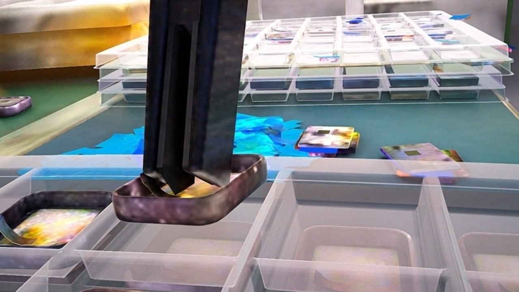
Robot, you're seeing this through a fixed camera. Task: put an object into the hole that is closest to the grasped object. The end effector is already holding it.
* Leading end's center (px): [196, 198]
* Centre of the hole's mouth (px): [190, 204]
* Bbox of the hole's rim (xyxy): [74, 168, 278, 259]
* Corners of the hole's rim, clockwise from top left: [74, 248], [160, 168], [278, 171], [236, 259]
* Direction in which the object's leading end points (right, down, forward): [0.13, 0.96, 0.25]
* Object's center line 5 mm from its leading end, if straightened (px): [195, 185]
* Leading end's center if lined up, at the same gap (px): [189, 196]
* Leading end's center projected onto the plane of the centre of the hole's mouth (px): [197, 206]

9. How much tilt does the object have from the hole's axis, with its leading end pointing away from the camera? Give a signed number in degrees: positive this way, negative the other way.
-5

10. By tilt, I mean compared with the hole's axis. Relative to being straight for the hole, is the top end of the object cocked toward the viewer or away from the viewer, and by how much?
Away from the viewer, 5°

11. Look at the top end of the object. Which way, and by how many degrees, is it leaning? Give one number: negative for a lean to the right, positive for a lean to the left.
+4°

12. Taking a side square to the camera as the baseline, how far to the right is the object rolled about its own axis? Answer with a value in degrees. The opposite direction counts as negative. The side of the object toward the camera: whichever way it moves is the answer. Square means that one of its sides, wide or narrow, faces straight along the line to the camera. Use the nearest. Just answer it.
-34

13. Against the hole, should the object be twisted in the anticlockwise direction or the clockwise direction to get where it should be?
anticlockwise
